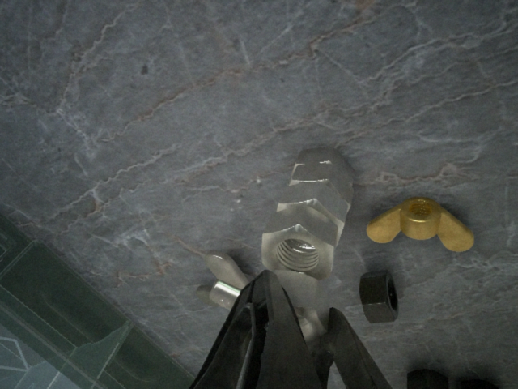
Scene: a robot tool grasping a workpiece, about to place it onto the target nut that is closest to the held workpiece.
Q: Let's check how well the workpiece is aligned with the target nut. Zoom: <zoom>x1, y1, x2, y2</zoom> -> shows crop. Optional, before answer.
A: <zoom>200, 180, 390, 370</zoom>
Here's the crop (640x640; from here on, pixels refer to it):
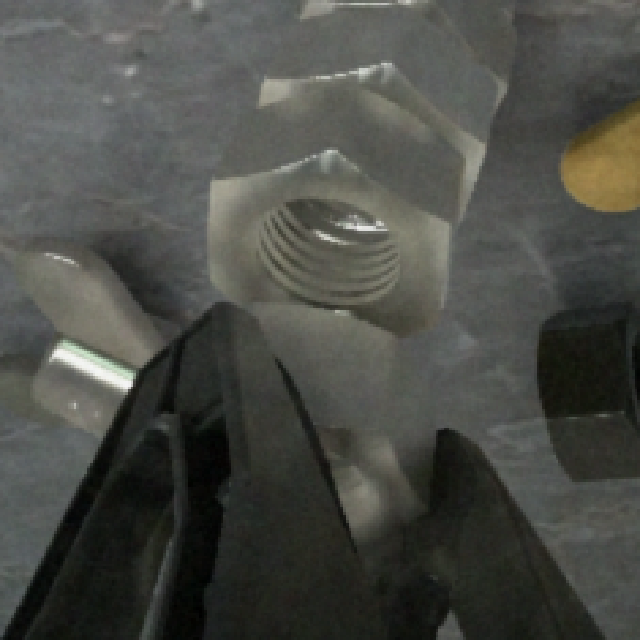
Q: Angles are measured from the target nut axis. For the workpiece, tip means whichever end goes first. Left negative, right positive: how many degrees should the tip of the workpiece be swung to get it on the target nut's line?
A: 5°
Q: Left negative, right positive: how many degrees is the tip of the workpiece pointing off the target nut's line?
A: -5°
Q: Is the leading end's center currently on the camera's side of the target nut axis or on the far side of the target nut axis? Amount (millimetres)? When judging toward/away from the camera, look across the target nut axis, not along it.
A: Far side, 11.4 mm
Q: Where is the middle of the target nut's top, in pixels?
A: [324, 264]
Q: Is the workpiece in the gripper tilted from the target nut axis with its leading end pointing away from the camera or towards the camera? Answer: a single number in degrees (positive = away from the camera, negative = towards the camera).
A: -9
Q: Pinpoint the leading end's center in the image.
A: [307, 372]
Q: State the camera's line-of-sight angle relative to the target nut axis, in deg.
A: 44°
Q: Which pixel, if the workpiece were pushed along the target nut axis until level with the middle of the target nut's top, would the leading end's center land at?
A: [314, 346]
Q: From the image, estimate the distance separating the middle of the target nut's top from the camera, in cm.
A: 15.6 cm
